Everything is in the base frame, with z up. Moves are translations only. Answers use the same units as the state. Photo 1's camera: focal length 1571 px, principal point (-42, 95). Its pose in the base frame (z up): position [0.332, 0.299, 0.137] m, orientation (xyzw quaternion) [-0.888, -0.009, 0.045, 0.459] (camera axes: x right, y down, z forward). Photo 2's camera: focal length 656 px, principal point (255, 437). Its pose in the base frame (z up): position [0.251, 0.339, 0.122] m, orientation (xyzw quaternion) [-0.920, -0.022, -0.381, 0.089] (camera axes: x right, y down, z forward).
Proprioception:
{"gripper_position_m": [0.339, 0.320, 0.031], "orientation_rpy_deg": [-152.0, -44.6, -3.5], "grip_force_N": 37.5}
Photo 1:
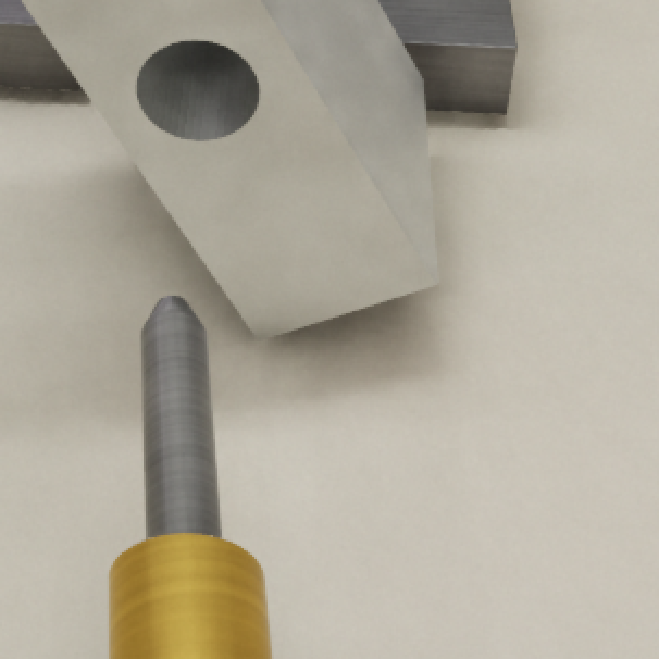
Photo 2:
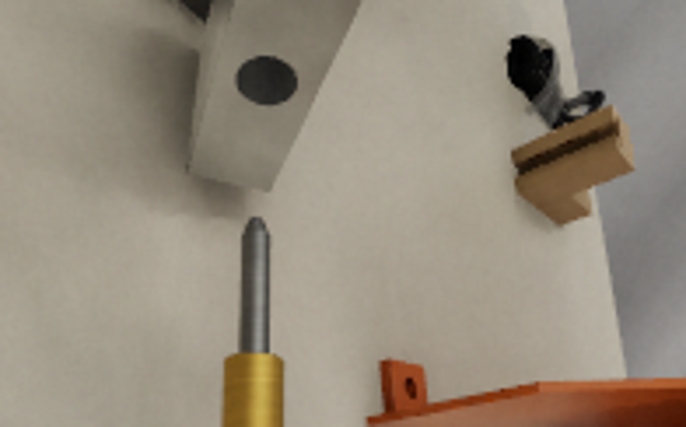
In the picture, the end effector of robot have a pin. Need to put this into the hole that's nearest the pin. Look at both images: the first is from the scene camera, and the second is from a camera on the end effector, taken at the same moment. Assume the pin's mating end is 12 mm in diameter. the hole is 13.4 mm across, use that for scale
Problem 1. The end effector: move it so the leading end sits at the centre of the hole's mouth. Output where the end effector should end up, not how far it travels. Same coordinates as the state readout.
[0.344, 0.354, 0.031]

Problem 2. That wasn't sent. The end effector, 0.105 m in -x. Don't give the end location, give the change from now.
[-0.105, 0.000, 0.000]
